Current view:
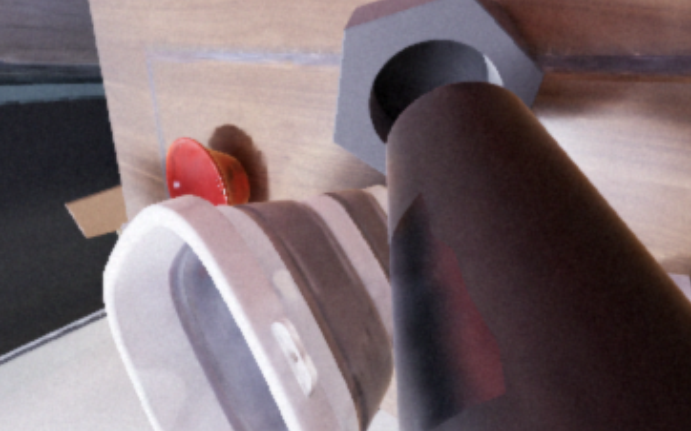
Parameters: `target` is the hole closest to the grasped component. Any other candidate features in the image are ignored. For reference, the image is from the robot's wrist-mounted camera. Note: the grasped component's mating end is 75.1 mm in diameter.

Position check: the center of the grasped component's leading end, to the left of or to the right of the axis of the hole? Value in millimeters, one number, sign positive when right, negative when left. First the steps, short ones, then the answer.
Leading end at [459, 143], hole at [438, 108]
Gap along the axis ≈ 34.3 mm
Pushed straight in, it lands at [449, 112]
Its miss has a component of 9.3 px right
Scale that way ≈ 1.77 px/mm
Offset = 9.3 / 1.77 = 5.3 mm
Answer: +5.3
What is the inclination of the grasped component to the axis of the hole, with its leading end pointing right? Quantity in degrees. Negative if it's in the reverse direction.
-2
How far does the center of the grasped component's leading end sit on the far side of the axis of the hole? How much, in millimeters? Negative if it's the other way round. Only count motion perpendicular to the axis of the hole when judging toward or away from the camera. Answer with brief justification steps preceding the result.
Leading end at [459, 143], hole at [438, 108]
Gap along the axis ≈ 34.3 mm
Pushed straight in, it lands at [449, 112]
Its miss has a component of 7.2 px to the far side
Scale that way ≈ 1.59 px/mm
Offset = 7.2 / 1.59 = 4.5 mm
Answer: +4.5
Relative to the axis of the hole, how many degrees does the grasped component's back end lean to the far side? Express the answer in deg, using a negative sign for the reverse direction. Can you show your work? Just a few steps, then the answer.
Leading end at [459, 143]
50 mm back along its center line: [493, 228]
If it were straight, that would be at [483, 215]
The difference has a component of 17.7 px to the far side
At about 1.96 px/mm, that's 17.7 / 1.96 = 9.0 mm
Its back end leans asin(9.0 / 50) = 10° that way, so its leading end points to the near side
Answer: +10
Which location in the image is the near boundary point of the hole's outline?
[418, 42]
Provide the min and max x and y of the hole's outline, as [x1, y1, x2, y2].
[369, 39, 504, 164]
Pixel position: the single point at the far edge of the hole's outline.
[455, 161]
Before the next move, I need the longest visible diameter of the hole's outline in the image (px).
136 px
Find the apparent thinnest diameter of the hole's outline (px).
123 px
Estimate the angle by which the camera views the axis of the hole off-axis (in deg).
26 degrees
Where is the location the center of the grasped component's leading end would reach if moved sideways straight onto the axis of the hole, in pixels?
[447, 138]
